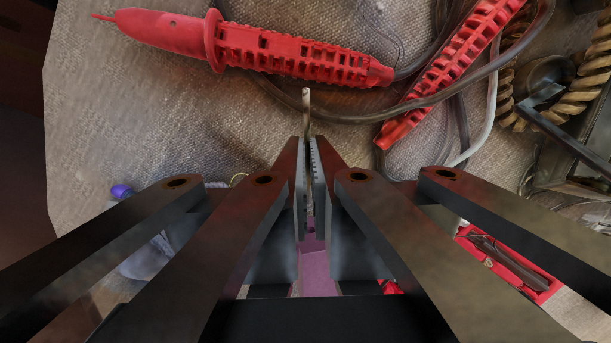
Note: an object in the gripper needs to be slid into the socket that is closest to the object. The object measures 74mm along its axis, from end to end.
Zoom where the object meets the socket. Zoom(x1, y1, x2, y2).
zoom(260, 150, 370, 260)
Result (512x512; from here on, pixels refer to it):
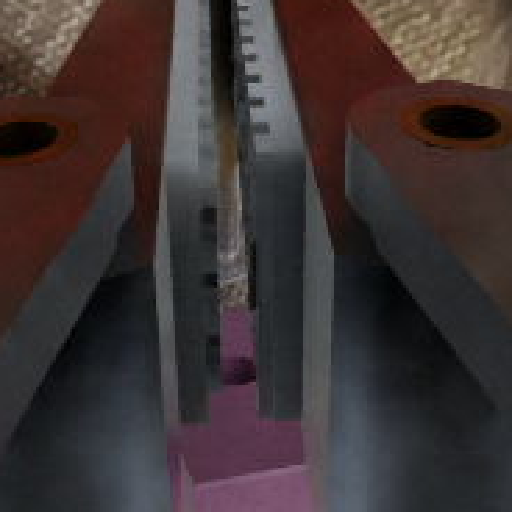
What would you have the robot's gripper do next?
Tilt the object's back end 18.0 degrees away from the camera, pivoting on its leading end. Shift the object 1 mm right and 8 mm away from the camera. Then guide it straight in.
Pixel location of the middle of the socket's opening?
(233, 370)
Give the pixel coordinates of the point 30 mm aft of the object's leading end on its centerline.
(222, 91)
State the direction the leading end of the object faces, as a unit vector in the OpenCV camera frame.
[0.03, 0.85, 0.52]
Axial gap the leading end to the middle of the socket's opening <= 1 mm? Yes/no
No
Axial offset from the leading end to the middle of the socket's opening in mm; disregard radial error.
20 mm
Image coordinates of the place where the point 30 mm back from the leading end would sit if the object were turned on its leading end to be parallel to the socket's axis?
(221, 65)
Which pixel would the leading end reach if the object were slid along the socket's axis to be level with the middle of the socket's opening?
(230, 400)
